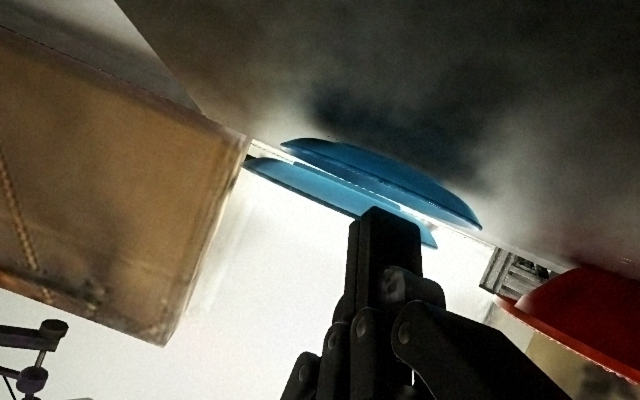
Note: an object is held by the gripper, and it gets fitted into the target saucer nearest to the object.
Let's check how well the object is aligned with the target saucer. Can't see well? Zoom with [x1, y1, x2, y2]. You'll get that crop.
[160, 0, 550, 390]
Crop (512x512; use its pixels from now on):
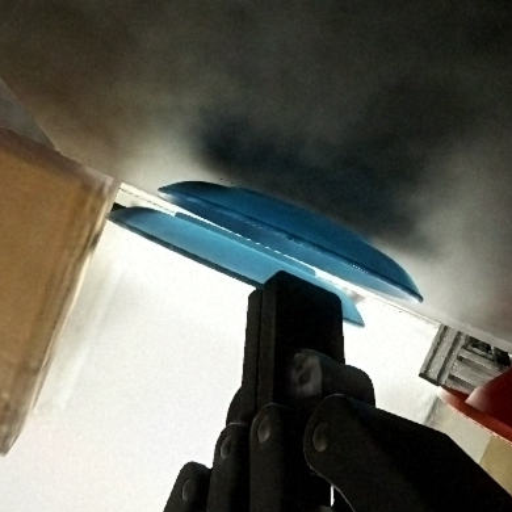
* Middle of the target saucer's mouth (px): [284, 247]
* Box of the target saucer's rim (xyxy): [163, 194, 413, 300]
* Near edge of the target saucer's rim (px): [294, 240]
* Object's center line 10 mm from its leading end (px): [235, 266]
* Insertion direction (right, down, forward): [0.39, -0.92, -0.02]
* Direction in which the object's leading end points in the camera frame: [0.39, -0.92, -0.03]
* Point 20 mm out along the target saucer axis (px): [262, 298]
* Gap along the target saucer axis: 3 mm
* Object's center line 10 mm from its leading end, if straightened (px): [235, 266]
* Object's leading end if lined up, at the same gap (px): [280, 256]
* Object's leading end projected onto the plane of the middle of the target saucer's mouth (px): [249, 232]
